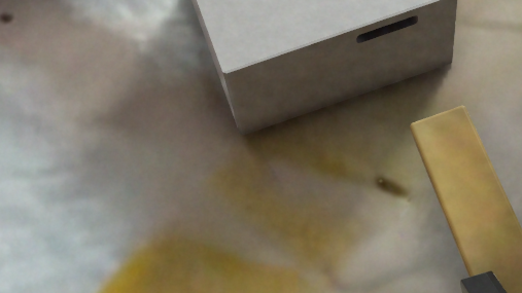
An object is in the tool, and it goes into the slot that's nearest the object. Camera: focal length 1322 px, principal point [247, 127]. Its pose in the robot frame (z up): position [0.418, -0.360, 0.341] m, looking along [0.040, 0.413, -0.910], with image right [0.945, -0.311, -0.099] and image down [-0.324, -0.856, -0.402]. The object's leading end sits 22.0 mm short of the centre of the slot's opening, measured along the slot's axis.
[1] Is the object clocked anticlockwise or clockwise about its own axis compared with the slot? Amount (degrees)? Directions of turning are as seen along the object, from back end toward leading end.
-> Clockwise, 0.9°
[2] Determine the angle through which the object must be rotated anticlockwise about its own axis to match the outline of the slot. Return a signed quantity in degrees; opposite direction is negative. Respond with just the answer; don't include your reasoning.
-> 0.9
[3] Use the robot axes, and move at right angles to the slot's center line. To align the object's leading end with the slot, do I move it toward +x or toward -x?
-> -x
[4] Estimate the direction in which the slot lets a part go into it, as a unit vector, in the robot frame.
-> [0.00, 1.00, 0.00]
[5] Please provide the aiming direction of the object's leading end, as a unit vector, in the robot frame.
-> [0.01, 1.00, -0.06]
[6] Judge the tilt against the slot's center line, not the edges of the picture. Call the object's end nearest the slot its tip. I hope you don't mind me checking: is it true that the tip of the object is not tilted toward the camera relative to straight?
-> Yes
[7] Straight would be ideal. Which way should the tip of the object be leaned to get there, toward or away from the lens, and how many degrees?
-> Toward the lens, 3.8°
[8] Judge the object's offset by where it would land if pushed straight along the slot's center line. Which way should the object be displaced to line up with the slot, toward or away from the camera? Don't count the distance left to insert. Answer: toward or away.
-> toward
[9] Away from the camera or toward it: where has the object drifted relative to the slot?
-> Away from it
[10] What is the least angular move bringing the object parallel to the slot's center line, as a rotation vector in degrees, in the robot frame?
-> [4, 0, 1]
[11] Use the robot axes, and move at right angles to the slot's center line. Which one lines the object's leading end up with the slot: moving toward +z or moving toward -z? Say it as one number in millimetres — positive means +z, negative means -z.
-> 5
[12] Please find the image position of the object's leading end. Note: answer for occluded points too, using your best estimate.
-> [436, 115]
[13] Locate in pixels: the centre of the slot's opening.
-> [387, 29]
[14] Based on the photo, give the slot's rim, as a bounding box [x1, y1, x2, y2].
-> [356, 14, 418, 44]
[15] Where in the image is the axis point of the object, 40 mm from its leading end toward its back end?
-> [505, 273]
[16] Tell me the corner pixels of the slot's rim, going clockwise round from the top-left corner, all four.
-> [356, 35], [418, 14], [417, 23], [356, 44]
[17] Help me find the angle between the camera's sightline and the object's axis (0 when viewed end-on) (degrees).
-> 64.4°
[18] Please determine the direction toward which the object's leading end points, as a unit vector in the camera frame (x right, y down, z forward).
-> [-0.29, -0.83, 0.47]
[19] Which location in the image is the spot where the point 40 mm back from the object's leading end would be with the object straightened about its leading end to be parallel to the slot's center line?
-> [506, 276]
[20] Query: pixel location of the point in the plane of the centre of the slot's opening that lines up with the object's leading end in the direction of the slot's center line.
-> [401, 34]
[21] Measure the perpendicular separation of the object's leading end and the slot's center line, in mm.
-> 6 mm
